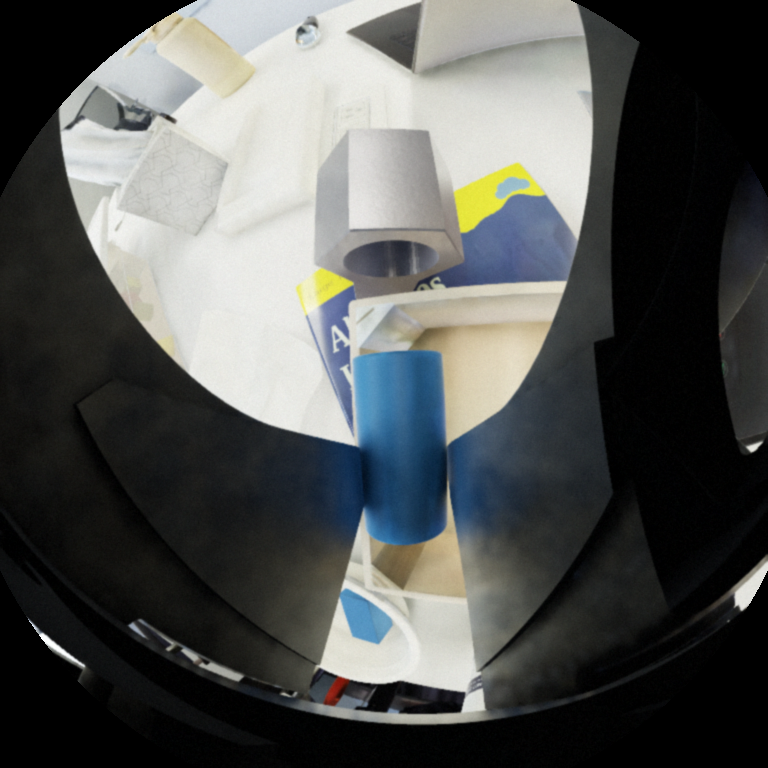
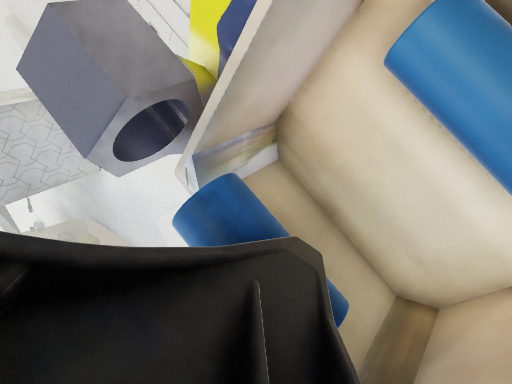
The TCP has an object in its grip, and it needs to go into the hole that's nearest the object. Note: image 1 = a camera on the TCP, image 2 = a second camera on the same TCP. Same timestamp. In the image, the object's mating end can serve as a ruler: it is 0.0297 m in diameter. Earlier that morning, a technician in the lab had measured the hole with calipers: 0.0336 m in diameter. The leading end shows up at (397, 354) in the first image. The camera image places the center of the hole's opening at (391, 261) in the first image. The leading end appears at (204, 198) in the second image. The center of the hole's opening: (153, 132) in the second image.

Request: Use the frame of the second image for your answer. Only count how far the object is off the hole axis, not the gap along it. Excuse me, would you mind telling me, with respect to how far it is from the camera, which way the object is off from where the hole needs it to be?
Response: Too near the camera
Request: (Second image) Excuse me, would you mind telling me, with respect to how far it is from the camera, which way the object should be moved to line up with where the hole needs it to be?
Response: Farther from the camera
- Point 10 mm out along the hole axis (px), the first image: (392, 287)
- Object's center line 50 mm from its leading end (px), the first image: (405, 500)
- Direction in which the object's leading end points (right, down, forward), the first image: [-0.06, -1.00, -0.02]
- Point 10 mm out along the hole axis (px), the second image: (169, 151)
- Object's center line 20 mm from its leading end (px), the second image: (239, 240)
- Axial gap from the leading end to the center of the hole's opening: 33.3 mm
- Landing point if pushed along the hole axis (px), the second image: (150, 132)
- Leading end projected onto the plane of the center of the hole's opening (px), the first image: (391, 259)
